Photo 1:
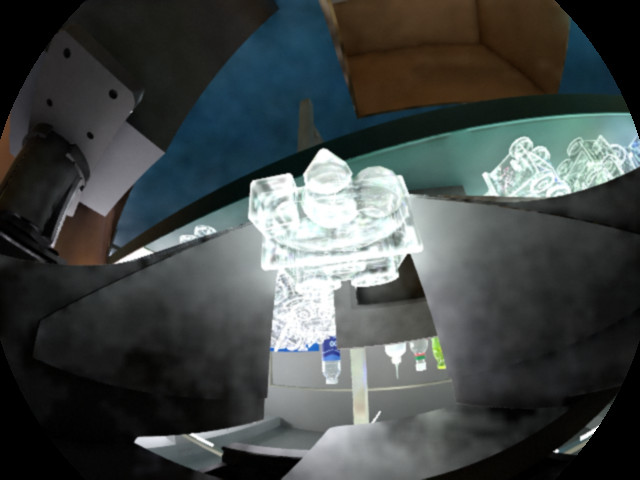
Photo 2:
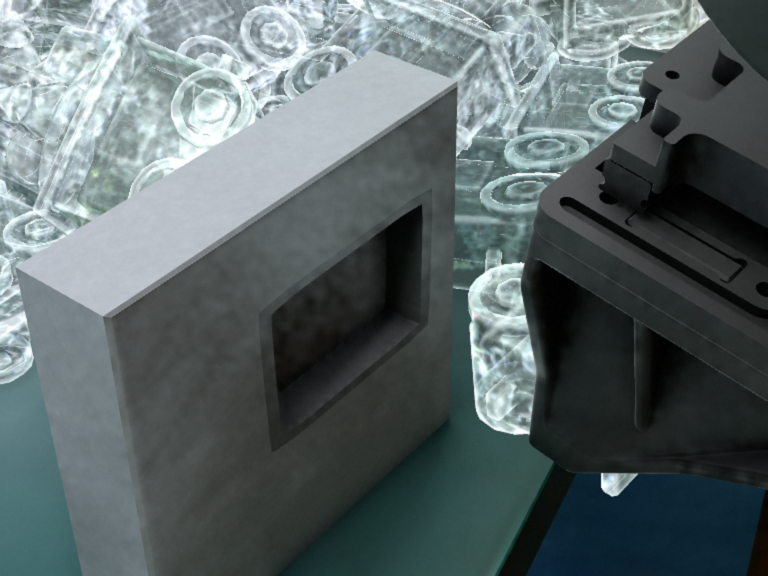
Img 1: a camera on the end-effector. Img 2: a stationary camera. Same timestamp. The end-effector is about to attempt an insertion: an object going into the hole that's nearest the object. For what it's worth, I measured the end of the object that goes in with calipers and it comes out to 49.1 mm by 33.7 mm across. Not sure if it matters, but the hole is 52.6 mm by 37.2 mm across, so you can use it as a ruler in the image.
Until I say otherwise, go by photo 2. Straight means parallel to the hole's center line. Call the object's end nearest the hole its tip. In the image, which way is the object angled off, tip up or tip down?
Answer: Tip down
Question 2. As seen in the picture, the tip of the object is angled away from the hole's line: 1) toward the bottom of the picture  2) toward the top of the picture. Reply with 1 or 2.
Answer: 1
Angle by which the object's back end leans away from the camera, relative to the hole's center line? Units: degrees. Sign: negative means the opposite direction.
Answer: -3
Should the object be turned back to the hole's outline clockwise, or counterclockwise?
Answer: clockwise
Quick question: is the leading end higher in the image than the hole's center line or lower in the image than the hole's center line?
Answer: Higher
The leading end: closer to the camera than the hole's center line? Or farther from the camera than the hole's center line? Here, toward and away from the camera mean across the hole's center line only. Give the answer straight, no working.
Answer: Farther
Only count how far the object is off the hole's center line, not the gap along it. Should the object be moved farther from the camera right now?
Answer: No
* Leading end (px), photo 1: (344,259)
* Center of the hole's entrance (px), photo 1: (396,271)
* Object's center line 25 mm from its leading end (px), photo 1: (339,240)
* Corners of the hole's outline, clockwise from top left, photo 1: (351,249), (429,239), (442,294), (357,306)
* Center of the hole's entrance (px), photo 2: (352,318)
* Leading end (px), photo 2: (514,303)
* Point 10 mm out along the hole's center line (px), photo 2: (387,335)
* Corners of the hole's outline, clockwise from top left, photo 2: (270,311), (422,200), (421,323), (280,440)
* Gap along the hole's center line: 24.3 mm
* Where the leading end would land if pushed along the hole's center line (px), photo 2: (431,265)
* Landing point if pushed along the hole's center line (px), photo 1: (347,273)
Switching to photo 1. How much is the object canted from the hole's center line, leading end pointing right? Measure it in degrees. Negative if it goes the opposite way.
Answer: -2
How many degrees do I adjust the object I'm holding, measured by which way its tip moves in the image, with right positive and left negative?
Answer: 2°
